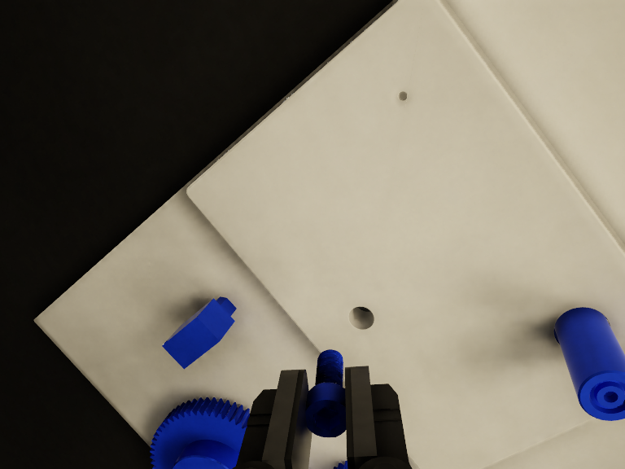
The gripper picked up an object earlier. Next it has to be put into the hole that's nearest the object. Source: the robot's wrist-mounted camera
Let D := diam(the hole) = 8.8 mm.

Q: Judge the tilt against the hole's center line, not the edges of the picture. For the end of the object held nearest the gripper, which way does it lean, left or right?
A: right
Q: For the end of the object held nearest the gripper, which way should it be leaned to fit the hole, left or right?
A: left
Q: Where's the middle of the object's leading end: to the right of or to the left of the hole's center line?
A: Left
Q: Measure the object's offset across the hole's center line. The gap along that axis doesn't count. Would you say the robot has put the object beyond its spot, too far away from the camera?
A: Yes
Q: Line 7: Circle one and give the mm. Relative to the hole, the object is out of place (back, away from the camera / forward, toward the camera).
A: Back, away from the camera, 2.9 mm
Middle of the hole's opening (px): [361, 318]
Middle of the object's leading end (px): [330, 360]
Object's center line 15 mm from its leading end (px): [328, 389]
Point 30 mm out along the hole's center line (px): [346, 364]
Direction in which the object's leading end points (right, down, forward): [0.06, -0.35, 0.93]
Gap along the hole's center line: 26.9 mm
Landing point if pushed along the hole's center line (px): [345, 320]
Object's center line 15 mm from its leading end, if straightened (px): [320, 388]
